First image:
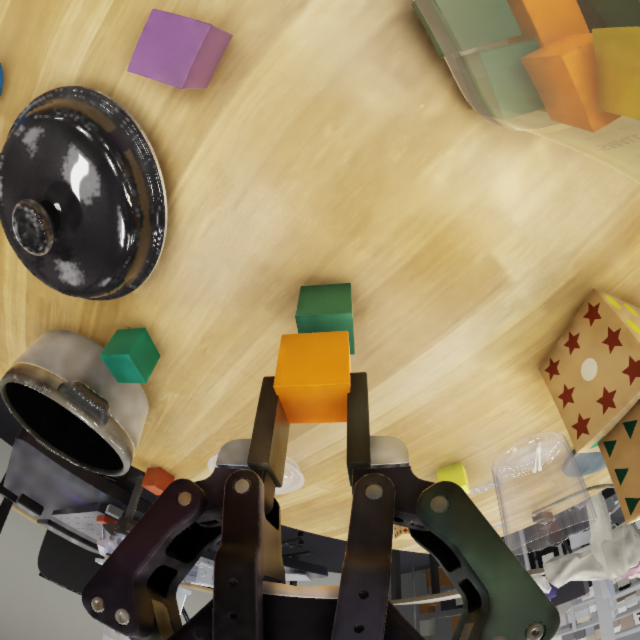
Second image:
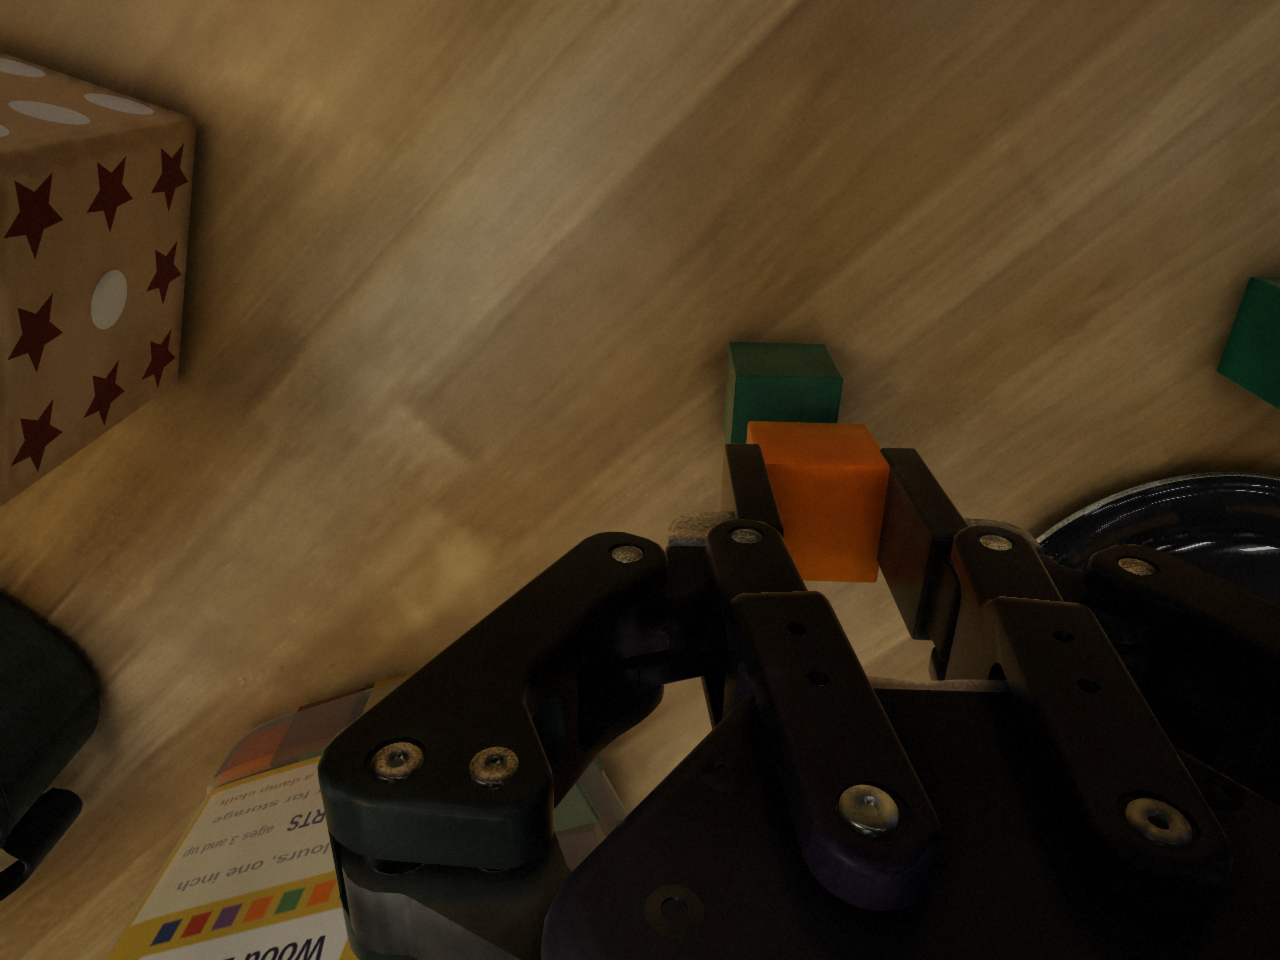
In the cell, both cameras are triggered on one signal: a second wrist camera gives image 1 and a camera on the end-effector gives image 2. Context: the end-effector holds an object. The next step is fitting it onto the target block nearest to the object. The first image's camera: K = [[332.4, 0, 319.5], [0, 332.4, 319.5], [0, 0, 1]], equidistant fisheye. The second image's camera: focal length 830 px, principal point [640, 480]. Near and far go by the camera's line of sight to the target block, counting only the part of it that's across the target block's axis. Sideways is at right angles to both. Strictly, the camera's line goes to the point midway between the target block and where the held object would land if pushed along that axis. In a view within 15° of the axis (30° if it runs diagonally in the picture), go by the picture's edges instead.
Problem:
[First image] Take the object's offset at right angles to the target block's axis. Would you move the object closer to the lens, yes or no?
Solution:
No
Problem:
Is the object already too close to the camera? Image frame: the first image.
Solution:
Yes
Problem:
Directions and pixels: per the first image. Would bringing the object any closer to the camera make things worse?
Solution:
Yes
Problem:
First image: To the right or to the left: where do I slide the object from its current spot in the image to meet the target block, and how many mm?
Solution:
To the right, 2.9 mm
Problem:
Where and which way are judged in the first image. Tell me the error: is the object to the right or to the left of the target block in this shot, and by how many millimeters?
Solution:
To the left, 2.9 millimeters
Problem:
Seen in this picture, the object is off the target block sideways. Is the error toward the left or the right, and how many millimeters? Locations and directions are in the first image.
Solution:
Toward the left, 2.9 mm
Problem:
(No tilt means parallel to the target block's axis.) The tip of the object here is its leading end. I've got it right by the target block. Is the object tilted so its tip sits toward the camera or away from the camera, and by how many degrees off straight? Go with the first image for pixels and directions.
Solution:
Tip toward the camera, 5°
